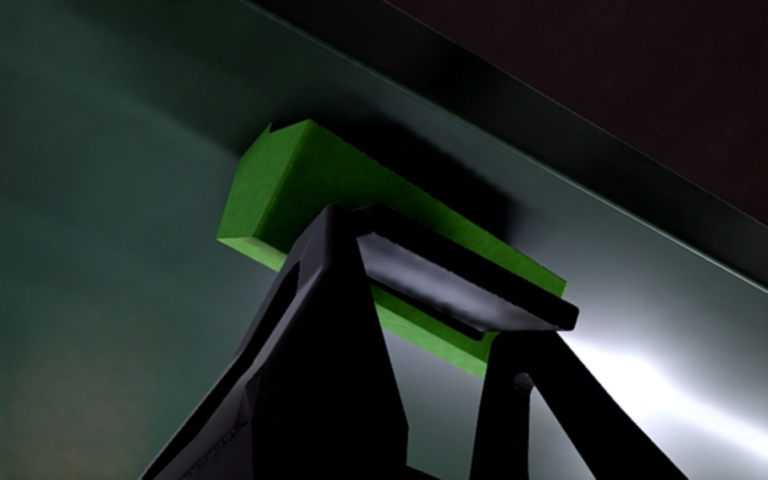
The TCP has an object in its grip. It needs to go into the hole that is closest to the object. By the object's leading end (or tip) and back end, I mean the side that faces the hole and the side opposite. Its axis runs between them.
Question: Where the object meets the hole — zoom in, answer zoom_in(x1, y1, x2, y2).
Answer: zoom_in(180, 70, 550, 440)
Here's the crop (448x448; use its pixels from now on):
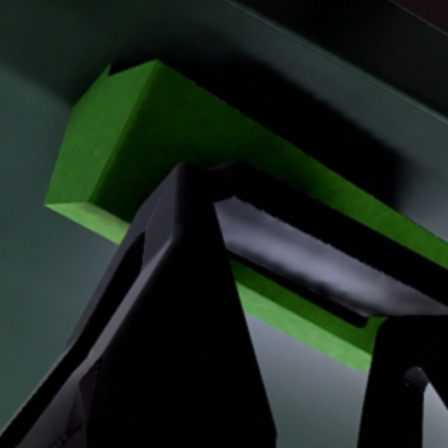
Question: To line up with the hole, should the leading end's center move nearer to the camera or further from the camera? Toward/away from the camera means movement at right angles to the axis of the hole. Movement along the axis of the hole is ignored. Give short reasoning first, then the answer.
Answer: Leading end at (266, 254), hole at (269, 254)
Gap along the axis ≈ 2.7 mm
Pushed straight in, it lands at (259, 253)
Its miss has a component of 9.9 px nearer to the camera
Scale that way ≈ 4.51 px/mm
Offset = 9.9 / 4.51 = 2.2 mm
Answer: further
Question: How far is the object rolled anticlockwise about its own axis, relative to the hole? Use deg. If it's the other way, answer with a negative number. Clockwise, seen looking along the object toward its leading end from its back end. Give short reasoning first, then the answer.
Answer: Across its leading end, its midline runs from (261, 267) to (271, 240)
Matched to the hole, that would run from (261, 267) to (272, 241)
So it's rolled about 2° anticlockwise
Answer: 2
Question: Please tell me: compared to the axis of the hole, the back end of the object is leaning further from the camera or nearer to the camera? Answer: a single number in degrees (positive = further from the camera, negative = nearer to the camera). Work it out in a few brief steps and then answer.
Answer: Leading end at (266, 254)
30 mm back along its center line: (353, 243)
If it were straight, that would be at (357, 259)
The difference has a component of 3.9 px nearer to the camera
At about 5.06 px/mm, that's 3.9 / 5.06 = 0.8 mm
Its back end leans asin(0.8 / 30) = 2° that way, so its leading end points further from the camera
Answer: -2
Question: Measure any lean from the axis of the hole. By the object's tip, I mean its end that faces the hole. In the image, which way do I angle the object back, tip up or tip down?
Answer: Tip up
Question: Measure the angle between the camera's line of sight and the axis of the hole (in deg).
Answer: 30
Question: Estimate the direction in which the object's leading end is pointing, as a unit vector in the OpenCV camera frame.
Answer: [-0.46, 0.10, 0.88]
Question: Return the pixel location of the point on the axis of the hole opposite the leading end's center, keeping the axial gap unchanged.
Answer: (276, 254)
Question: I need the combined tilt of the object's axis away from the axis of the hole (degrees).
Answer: 5
